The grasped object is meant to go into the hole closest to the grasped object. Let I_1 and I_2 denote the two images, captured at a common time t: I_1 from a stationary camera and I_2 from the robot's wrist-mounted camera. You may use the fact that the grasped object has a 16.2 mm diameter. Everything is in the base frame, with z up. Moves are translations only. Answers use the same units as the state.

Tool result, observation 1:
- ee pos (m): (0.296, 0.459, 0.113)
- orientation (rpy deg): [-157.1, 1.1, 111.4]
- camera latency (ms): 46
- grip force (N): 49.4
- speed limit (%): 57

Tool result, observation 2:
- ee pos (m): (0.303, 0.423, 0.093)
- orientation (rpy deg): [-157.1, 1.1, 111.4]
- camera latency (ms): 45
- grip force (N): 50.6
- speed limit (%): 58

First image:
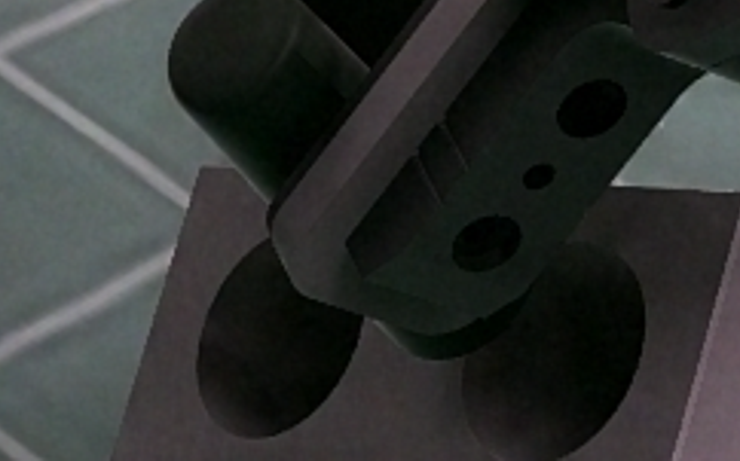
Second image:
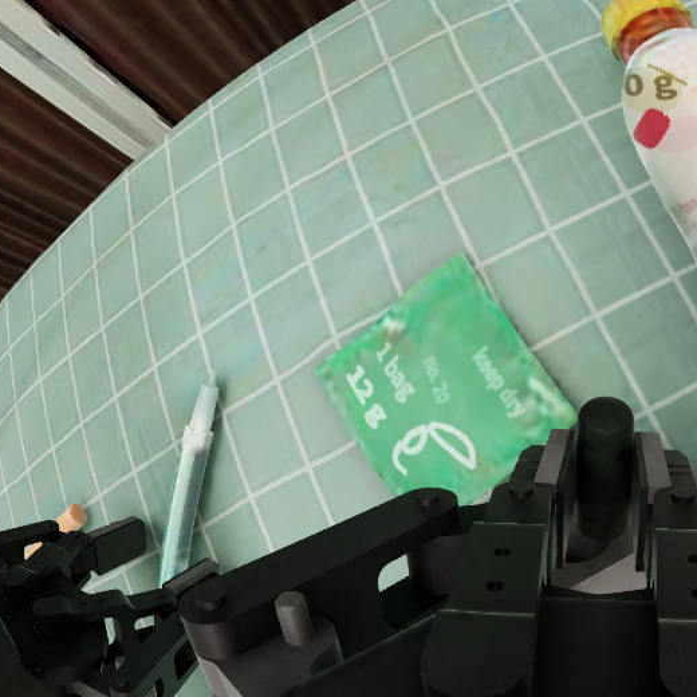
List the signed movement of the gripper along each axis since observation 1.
(0.007, -0.036, -0.020)
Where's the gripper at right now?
(0.303, 0.423, 0.093)
